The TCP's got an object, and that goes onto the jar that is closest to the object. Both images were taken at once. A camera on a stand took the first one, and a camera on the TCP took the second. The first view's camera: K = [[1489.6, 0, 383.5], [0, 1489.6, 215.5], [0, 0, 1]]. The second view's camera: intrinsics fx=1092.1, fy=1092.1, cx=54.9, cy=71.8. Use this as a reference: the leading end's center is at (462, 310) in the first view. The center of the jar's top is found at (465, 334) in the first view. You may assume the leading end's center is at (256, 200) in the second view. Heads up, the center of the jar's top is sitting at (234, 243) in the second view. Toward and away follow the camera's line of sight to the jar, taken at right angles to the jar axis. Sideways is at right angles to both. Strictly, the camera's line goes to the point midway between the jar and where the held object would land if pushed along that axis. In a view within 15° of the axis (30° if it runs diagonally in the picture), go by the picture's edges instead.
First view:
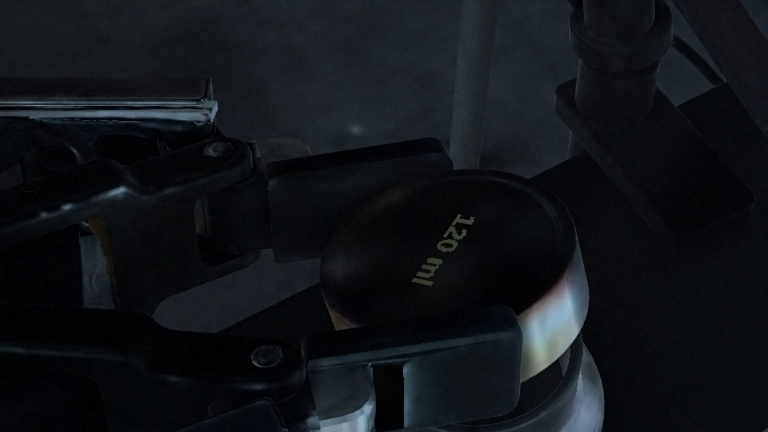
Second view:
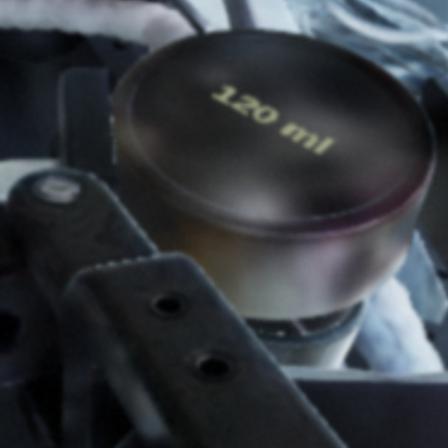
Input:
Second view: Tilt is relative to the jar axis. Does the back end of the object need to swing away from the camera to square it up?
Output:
Yes

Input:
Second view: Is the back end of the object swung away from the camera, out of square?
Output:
No

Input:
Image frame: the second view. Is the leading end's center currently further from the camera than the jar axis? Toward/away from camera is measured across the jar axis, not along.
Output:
no

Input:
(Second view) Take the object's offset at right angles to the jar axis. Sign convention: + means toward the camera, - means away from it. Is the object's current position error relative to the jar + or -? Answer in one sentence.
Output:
The error is +.

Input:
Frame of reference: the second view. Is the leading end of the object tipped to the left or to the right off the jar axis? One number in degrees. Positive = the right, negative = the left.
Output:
+9

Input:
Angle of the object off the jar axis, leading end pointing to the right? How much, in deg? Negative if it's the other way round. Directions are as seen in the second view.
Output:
+9
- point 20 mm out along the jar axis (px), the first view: (468, 275)
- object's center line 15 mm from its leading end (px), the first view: (446, 254)
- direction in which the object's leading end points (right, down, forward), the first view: [0.25, 0.74, 0.63]
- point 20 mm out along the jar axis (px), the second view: (279, 137)
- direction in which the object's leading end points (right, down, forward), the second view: [-0.03, 0.81, 0.58]
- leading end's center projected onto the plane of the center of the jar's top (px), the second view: (236, 246)
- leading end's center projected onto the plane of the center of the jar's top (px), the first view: (461, 335)

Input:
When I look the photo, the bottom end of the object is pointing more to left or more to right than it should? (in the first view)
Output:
right
